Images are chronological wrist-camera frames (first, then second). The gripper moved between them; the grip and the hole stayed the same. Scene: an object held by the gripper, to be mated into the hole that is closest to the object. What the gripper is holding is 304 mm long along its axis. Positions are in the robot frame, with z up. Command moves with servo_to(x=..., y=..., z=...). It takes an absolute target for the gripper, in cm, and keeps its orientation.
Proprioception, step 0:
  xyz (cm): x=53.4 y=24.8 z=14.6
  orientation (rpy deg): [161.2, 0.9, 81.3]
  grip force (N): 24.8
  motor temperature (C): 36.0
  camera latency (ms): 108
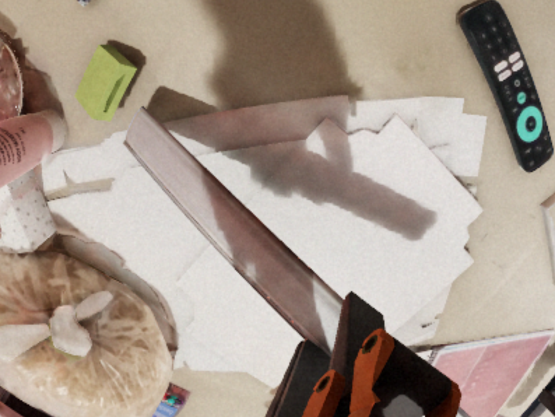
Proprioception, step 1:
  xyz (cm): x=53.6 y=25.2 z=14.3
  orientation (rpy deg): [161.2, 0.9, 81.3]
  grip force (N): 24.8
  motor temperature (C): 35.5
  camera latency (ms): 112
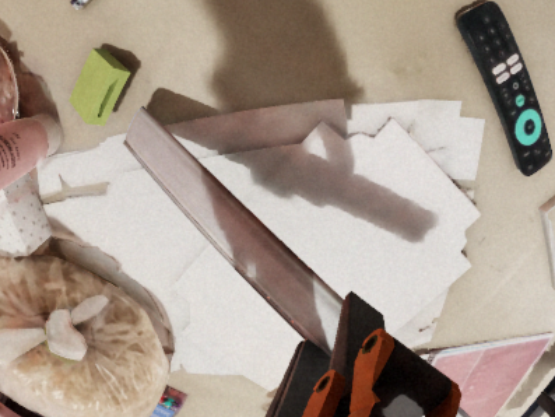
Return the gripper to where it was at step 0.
servo_to(x=53.4, y=24.8, z=14.6)
